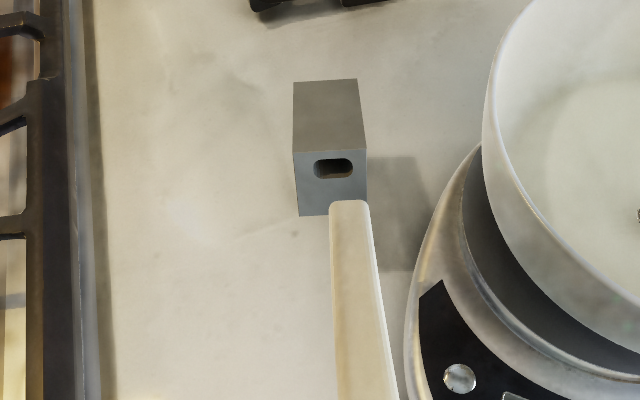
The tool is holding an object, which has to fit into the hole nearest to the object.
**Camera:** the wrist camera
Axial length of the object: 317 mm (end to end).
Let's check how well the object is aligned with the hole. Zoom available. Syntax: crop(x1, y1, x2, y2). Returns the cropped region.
crop(200, 150, 440, 390)
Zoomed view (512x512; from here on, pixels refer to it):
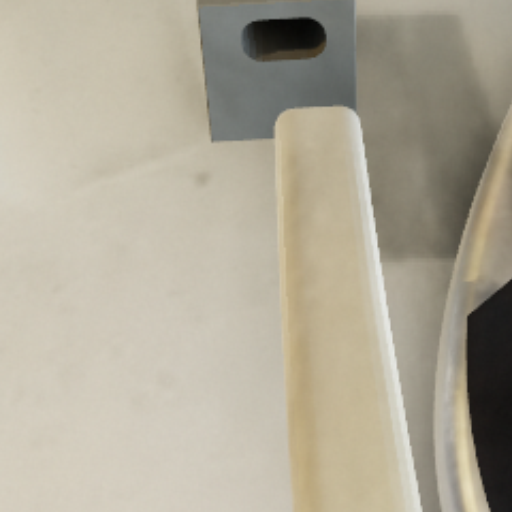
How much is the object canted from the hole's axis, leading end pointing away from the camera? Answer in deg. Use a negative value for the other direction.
10
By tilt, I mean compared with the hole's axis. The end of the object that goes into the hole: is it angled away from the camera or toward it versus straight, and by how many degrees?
Away from the camera, 10°
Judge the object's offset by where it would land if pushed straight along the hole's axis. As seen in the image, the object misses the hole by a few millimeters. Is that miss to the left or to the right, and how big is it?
To the right, 4.9 mm
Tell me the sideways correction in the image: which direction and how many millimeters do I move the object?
Left, 4.9 mm
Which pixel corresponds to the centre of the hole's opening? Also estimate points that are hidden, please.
(283, 39)
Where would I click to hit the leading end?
(316, 120)
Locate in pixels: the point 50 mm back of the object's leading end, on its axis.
(333, 296)
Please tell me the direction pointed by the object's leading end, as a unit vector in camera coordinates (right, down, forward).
[-0.01, -0.50, 0.86]
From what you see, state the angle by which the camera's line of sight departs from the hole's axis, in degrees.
38°
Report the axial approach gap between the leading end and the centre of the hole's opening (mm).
23.9 mm
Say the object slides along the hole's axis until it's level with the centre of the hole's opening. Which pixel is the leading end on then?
(309, 38)
